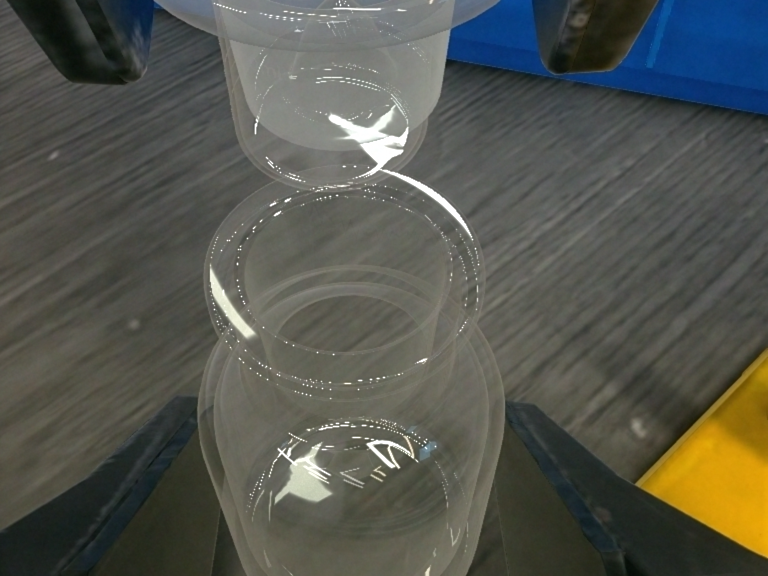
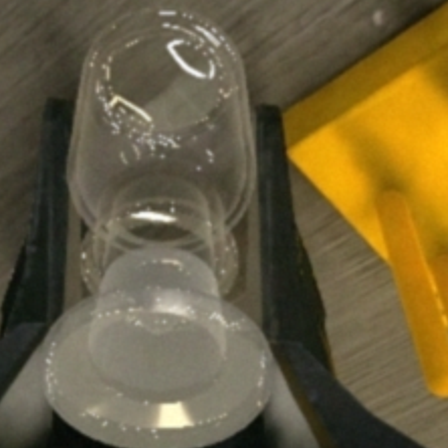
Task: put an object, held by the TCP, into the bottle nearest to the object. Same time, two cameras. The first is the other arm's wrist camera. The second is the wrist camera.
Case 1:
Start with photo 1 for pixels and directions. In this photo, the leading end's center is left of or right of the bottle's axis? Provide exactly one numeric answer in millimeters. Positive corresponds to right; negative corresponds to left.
0.8
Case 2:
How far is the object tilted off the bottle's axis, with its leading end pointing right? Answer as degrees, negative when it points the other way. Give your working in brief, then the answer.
Leading end at (343, 81)
10 mm back along its center line: (338, 1)
If it were straight, that would be at (339, 2)
The difference has a component of 1.4 px left
At about 10.11 px/mm, that's 1.4 / 10.11 = 0.1 mm
Its tail end leans asin(0.1 / 10) = 1° that way, so its leading end points right
Answer: 1
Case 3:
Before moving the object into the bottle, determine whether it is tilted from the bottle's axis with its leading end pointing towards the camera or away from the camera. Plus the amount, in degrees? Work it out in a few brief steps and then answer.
If it were straight, the object would be seen about 49° from end-on
It's seen about 50° from end-on
Its tail end leans 50 - 49 = 1° away from the camera, so its leading end points towards the camera
Answer: towards, 1°
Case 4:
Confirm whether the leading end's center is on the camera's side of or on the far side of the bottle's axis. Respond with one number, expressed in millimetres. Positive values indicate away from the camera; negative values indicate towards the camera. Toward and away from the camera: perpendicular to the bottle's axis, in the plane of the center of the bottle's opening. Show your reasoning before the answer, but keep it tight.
Photo 1: leading end at (343, 81), bottle at (344, 264)
Photo 2: leading end at (159, 289), bottle at (158, 269)
Let g be the gap along the axis, d the offset away from photo 1's camera, and s the offset to the right in photo 1
s ≈ 0.8 mm
In photo 1 it looks 19.7 mm out along the axis: 0.61 g + 0.79 d - 0.01 s = 19.7
In photo 2 it looks 3.7 mm out along the axis: 0.68 g - 0.73 d - 0.04 s = 3.7
Solving: g = 17.6 mm, d = 11.3 mm
Answer: 11.3
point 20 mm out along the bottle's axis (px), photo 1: (337, 140)
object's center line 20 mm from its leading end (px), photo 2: (156, 372)
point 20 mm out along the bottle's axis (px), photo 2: (157, 340)
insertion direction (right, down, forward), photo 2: [0.02, -0.65, 0.76]
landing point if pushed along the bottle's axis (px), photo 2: (160, 227)
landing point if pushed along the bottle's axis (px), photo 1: (347, 192)
